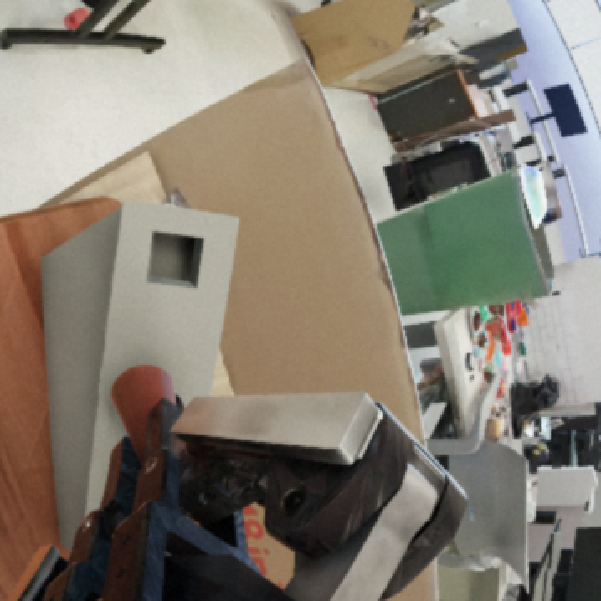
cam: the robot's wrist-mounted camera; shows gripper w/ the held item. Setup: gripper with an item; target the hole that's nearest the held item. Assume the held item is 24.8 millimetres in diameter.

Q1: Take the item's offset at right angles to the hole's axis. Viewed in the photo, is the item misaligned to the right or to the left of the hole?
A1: Left
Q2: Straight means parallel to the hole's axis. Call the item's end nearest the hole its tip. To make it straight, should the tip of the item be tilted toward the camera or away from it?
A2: The tip should be tilted 17° away from the camera.
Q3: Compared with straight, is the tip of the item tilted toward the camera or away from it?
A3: The tip is tilted 17° toward the camera.
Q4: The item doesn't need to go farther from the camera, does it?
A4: Yes, it does.
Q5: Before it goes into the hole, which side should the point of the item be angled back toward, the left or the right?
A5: It should be angled back toward the right.
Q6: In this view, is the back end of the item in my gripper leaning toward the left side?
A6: No
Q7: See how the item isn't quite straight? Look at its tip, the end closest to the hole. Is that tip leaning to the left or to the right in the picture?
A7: Left
